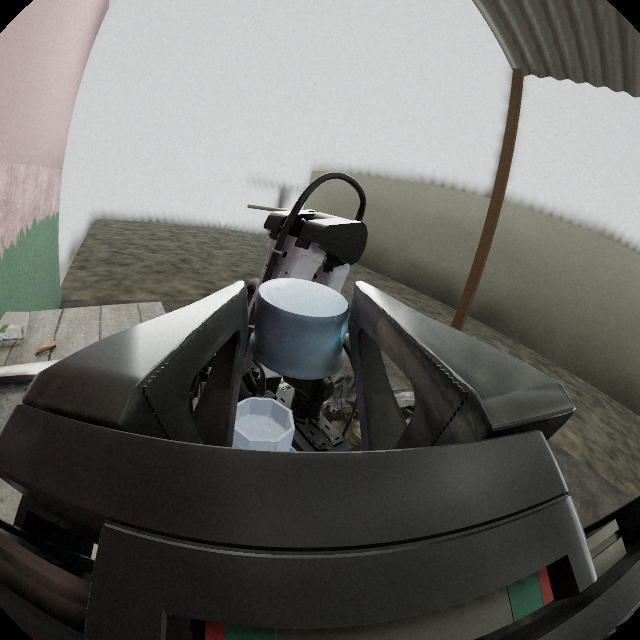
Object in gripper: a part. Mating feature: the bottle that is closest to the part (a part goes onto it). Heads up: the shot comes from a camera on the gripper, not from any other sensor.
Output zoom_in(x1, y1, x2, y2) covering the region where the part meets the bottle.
zoom_in(160, 240, 400, 480)
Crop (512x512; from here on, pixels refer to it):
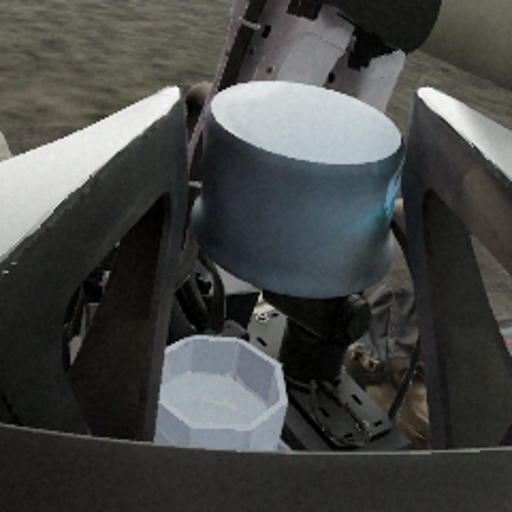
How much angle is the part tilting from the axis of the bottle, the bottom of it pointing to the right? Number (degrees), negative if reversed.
1
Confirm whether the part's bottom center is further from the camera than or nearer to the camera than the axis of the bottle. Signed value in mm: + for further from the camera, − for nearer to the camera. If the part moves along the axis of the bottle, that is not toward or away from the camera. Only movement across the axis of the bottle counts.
-0.1
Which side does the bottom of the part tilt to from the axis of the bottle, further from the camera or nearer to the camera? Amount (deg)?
Further, 5°
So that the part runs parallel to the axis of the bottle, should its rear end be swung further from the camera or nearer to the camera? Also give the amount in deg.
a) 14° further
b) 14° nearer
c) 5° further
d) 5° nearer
c
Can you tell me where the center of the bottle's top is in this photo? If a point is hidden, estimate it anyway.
[219, 379]
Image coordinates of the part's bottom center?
[293, 232]
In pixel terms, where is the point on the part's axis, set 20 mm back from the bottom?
[314, 124]
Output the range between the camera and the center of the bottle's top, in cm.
12.6 cm
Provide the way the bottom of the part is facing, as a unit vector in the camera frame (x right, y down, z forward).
[-0.19, 0.87, 0.46]
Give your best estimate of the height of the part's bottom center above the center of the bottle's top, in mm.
35.2 mm
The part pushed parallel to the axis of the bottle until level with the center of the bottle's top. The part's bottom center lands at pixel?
[261, 387]
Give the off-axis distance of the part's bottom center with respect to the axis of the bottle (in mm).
8.3 mm
